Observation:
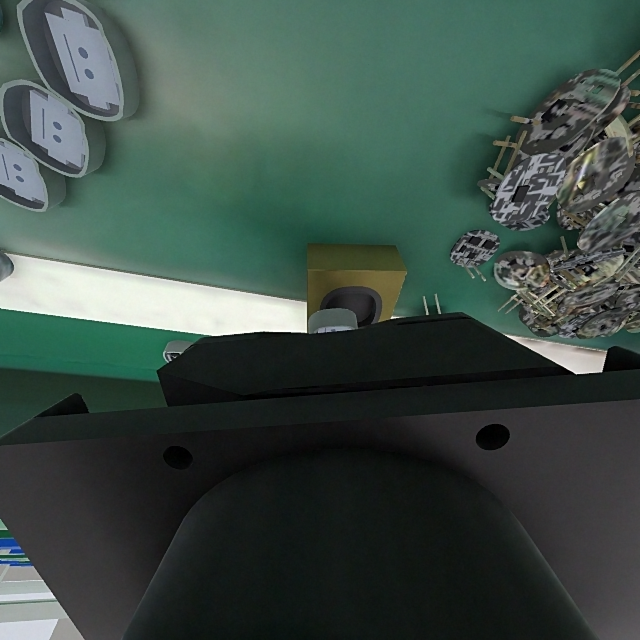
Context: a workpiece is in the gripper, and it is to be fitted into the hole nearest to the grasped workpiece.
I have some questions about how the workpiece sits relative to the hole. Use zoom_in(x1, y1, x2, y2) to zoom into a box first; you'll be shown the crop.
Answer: zoom_in(260, 270, 400, 410)
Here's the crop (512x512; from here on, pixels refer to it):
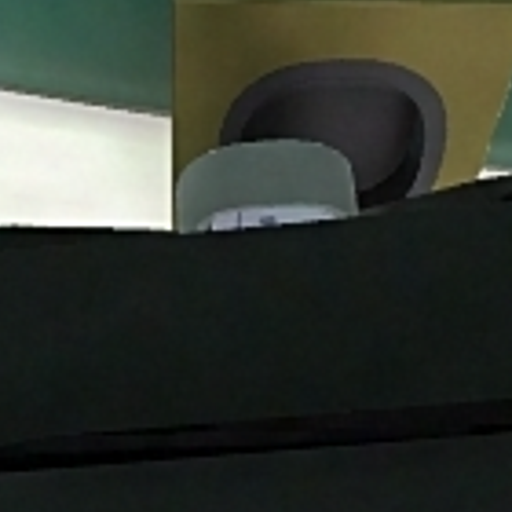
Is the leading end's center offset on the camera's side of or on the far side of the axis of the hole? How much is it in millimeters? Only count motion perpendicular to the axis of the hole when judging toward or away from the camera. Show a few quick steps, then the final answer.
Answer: Leading end at (263, 187), hole at (330, 159)
Gap along the axis ≈ 9.7 mm
Pushed straight in, it lands at (259, 141)
Its miss has a component of 26.6 px towards the camera
Scale that way ≈ 4.62 px/mm
Offset = 26.6 / 4.62 = 5.8 mm
Answer: 5.8 mm to the camera's side
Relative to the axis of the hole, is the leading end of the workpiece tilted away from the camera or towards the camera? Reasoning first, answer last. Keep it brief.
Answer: If it were straight, the workpiece would be seen about 47° from end-on
It's seen about 64° from end-on
Its rear end leans 64 - 47 = 17° away from the camera, so its leading end points towards the camera
Answer: Towards
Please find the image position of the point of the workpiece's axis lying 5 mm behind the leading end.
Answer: (266, 218)
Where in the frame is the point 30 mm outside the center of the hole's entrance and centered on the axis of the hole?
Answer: (355, 317)
